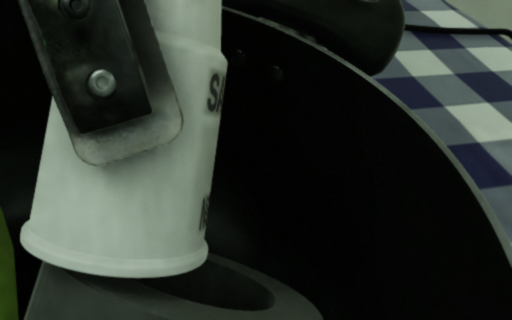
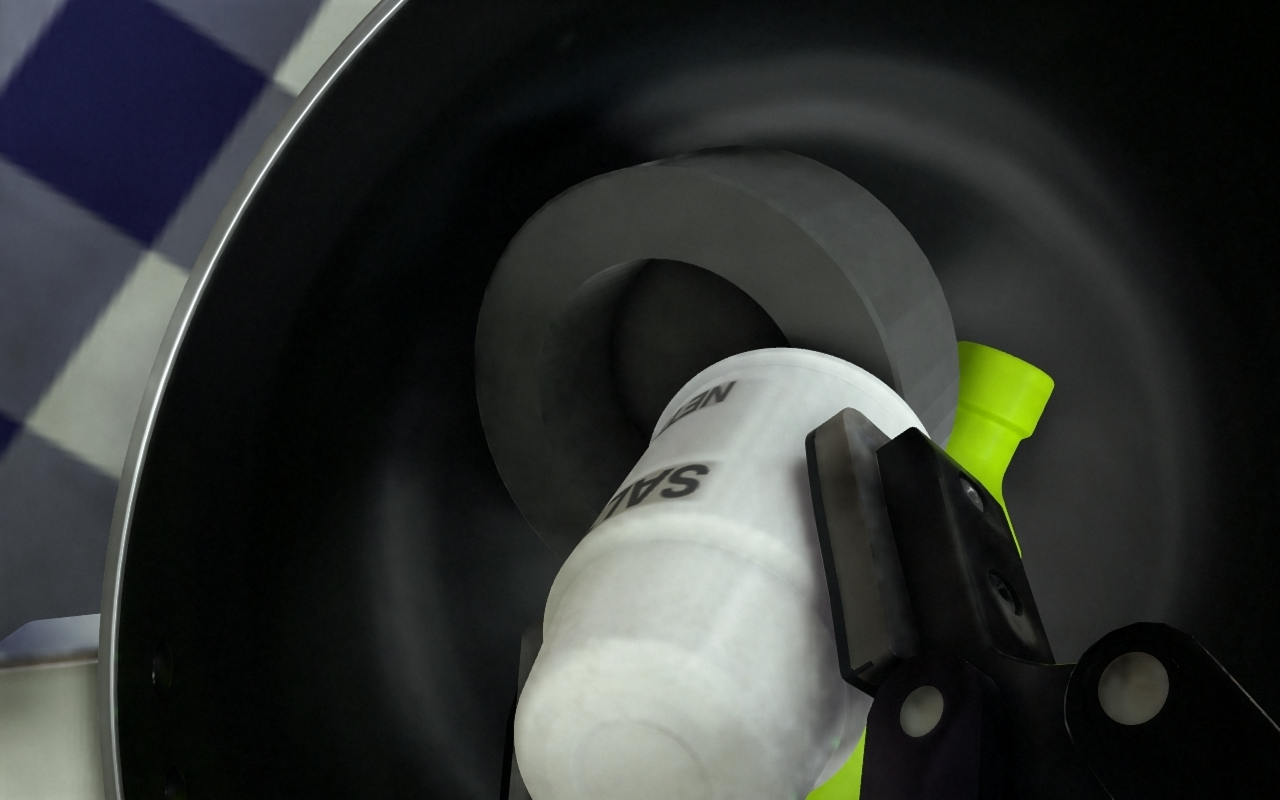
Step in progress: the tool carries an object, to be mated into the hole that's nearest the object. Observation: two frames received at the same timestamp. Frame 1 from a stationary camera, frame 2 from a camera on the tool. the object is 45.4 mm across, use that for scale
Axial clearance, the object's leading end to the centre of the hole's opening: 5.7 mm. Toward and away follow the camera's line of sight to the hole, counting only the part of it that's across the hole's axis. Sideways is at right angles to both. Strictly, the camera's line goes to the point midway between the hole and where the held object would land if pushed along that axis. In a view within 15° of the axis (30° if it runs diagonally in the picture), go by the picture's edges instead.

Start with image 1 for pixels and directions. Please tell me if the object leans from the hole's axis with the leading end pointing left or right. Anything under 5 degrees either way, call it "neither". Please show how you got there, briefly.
Leading end at (118, 243)
50 mm back along its center line: (149, 46)
If it were straight, that would be at (178, 57)
The difference has a component of 27.5 px left
At about 4.1 px/mm, that's 27.5 / 4.1 = 6.7 mm
Its tail end leans asin(6.7 / 50) = 8° that way, so its leading end points right
Answer: right

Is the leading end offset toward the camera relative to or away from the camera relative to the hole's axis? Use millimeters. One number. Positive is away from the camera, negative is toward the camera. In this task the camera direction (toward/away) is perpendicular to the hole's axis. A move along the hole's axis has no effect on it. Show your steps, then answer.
Image 1: leading end at (118, 243), hole at (191, 274)
Image 2: leading end at (791, 489), hole at (667, 411)
Let g be the gap along the axis, d the offset away from image 1's camera, and s the offset to the right in image 1
s ≈ -21.2 mm
In image 1 it looks 2.0 mm out along the axis: 0.97 g + 0.24 d + 0.02 s = 2.0
In image 2 it looks -9.5 mm out along the axis: 0.55 g + 0.83 d + 0.06 s = -9.5
Solving: g = 5.9 mm, d = -13.8 mm
Answer: -13.8

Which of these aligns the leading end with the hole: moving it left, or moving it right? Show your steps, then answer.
Leading end at (118, 243), hole at (191, 274)
Gap along the axis ≈ 5.7 mm
Pushed straight in, it lands at (111, 265)
Its miss has a component of 78.9 px left
Scale that way ≈ 3.73 px/mm
Offset = 78.9 / 3.73 = 21.2 mm
Answer: right

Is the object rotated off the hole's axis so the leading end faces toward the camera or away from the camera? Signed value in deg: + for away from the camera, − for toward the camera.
6
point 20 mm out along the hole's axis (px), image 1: (212, 207)
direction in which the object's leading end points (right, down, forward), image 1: [-0.18, 0.98, 0.10]
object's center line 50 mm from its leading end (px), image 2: (698, 668)
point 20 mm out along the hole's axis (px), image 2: (605, 451)
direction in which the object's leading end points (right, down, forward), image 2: [0.33, -0.34, 0.88]
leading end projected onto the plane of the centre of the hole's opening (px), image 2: (805, 476)

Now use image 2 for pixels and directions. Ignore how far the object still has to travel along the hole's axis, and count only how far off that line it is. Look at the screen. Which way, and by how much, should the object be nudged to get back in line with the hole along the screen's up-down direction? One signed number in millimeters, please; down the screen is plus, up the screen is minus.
-21.6 mm

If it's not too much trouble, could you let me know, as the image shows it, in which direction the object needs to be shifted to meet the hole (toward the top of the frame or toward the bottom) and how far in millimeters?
Toward the top of the frame, 21.6 mm
